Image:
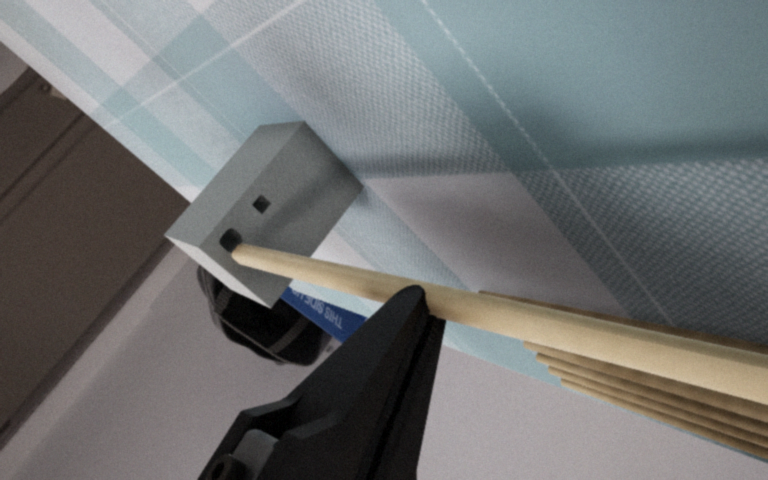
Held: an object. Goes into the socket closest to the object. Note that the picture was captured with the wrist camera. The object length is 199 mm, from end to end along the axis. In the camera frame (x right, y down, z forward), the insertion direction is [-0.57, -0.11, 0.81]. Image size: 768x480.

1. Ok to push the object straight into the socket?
Not yet. Tilt the object's back end 2 deg further from the camera, pivoting on its leading end. Move the object 3 mm toward the top of the picture and 3 mm nearer to the camera. Then slide it straight in.
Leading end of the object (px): [241, 253]
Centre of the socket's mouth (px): [231, 240]
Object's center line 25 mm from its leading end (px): [273, 261]
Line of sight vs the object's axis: 21 deg
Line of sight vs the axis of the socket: 22 deg
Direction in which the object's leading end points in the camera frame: [-0.55, -0.07, 0.83]
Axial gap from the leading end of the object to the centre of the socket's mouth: 2 mm
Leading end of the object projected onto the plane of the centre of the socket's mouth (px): [238, 252]
